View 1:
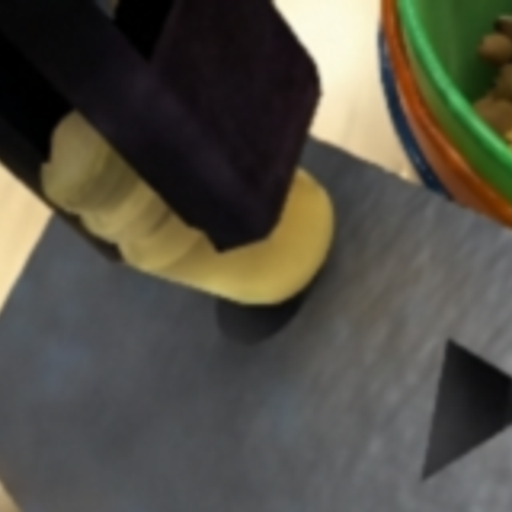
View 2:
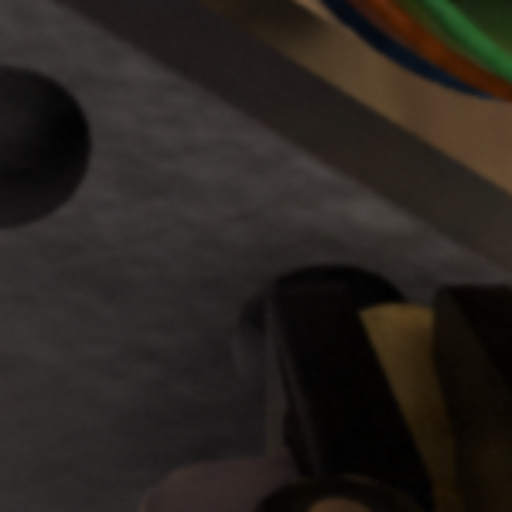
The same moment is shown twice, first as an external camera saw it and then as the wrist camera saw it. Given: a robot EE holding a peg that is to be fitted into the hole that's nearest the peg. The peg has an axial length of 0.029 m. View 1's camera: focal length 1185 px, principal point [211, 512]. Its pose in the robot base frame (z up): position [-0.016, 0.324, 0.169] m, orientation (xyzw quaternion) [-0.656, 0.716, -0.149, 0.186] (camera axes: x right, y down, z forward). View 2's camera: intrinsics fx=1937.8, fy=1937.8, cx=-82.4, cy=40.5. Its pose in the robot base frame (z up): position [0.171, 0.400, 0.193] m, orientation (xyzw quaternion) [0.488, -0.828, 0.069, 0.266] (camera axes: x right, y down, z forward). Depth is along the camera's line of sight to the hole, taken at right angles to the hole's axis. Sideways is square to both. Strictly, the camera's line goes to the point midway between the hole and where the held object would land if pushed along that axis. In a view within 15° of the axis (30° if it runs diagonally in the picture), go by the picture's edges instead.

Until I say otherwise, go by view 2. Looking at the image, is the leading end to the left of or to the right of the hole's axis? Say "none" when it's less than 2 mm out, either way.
Right
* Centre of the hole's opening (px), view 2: [323, 341]
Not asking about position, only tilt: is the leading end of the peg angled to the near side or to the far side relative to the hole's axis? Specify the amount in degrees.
Near side, 9°
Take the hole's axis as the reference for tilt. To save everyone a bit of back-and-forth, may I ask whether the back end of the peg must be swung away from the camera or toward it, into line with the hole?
Toward
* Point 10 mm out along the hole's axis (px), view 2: [329, 408]
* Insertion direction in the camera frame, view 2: [0.14, -0.45, 0.88]
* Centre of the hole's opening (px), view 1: [269, 272]
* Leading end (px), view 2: [386, 350]
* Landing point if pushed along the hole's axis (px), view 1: [306, 253]
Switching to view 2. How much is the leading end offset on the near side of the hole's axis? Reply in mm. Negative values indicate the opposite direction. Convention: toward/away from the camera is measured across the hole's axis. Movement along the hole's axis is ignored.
0.3
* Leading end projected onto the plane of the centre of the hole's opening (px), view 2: [384, 334]
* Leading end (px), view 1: [290, 243]
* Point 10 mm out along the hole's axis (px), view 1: [203, 234]
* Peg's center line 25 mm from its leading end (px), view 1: [102, 168]
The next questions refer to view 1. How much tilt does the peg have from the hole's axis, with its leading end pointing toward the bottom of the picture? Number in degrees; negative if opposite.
-7
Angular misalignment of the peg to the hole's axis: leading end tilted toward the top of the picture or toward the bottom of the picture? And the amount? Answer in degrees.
Up, 7°
